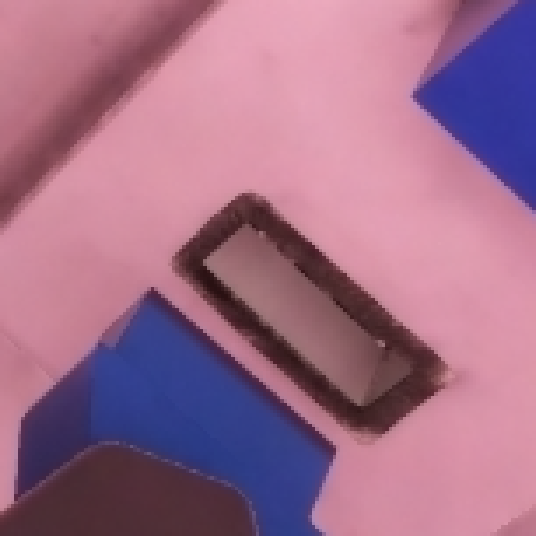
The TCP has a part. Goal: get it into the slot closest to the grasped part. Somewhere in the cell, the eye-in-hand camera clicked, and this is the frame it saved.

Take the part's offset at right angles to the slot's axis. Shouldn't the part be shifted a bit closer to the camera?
No

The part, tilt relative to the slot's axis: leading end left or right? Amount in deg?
Left, 1 deg

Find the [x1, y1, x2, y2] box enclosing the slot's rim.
[196, 218, 417, 416]

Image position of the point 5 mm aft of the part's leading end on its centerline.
(199, 428)

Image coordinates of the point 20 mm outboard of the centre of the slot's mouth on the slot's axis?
(234, 453)

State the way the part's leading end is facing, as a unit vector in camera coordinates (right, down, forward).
[0.38, -0.47, 0.80]

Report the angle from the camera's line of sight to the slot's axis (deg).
36 deg

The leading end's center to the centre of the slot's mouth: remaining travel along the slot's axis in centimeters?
2.2 cm

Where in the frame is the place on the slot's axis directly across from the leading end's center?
(226, 469)

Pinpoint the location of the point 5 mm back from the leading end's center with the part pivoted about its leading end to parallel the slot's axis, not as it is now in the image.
(197, 428)

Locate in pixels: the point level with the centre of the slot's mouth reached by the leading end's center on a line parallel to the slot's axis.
(300, 244)

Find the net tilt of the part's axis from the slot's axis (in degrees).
1 deg

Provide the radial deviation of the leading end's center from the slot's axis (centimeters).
0.7 cm
